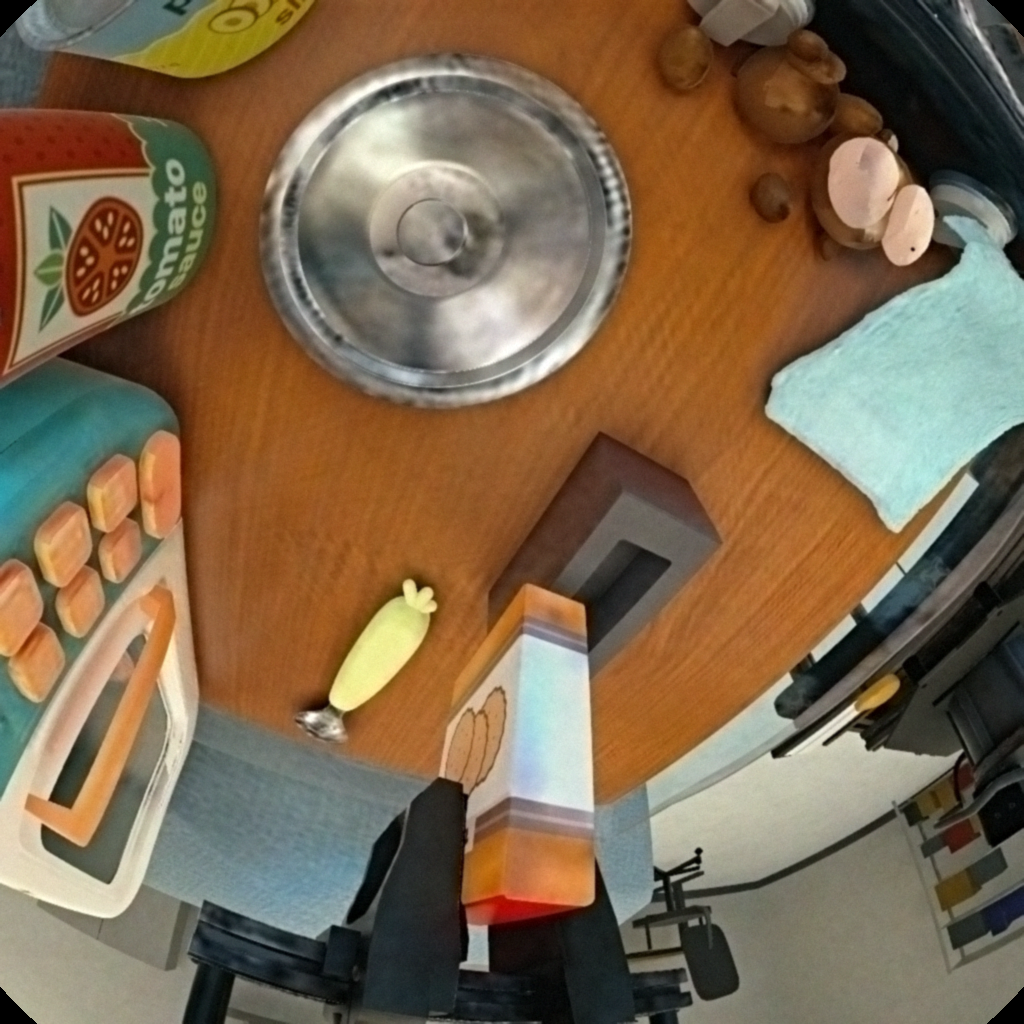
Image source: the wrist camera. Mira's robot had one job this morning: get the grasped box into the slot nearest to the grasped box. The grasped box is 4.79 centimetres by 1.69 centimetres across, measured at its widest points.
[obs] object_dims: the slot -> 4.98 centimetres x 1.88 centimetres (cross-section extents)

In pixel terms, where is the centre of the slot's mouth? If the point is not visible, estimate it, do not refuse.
(597, 609)
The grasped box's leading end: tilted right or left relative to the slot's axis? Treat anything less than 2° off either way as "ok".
right
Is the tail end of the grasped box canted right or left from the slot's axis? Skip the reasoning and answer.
left
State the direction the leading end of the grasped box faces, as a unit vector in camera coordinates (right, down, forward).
[0.07, -0.56, 0.82]
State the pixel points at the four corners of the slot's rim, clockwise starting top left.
(621, 537), (673, 562), (577, 664), (527, 648)
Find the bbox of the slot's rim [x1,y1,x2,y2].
[527, 537, 673, 664]
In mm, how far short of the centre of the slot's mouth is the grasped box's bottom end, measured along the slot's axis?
13 mm
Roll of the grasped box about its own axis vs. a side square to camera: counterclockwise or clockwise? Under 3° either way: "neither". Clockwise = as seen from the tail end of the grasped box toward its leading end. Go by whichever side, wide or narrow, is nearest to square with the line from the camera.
clockwise
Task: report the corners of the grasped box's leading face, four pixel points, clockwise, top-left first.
(525, 578), (586, 602), (505, 696), (455, 679)
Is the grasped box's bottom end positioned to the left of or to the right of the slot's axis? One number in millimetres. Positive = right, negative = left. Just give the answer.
-24
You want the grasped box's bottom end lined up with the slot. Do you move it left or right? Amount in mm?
right, 24 mm
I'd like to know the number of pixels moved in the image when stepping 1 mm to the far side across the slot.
2.3
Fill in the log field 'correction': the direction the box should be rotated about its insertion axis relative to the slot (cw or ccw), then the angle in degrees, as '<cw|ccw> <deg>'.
cw 3
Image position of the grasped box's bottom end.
(514, 645)
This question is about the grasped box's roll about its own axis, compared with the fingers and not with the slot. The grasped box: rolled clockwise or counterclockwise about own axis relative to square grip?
counterclockwise
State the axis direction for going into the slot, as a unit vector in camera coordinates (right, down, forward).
[-0.01, -0.56, 0.83]
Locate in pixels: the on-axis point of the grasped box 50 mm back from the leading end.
(499, 819)
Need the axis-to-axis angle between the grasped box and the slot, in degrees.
4°
